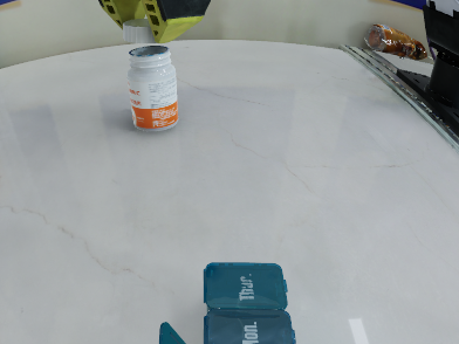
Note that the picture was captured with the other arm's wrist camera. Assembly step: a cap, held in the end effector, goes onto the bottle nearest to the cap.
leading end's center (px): (147, 38)
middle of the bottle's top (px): (149, 50)
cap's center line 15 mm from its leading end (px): (148, 22)
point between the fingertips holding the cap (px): (148, 39)
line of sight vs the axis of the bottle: 76°
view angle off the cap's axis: 76°
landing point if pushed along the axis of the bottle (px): (148, 50)
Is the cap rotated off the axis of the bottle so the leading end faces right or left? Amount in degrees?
left, 6°
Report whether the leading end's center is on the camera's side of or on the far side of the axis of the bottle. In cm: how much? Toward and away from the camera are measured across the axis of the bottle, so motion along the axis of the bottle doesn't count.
Can't tell exactly from this view: probably between 0.60 cm to the camera's side and 1.30 cm to the far side. A closer look or another angle would help.
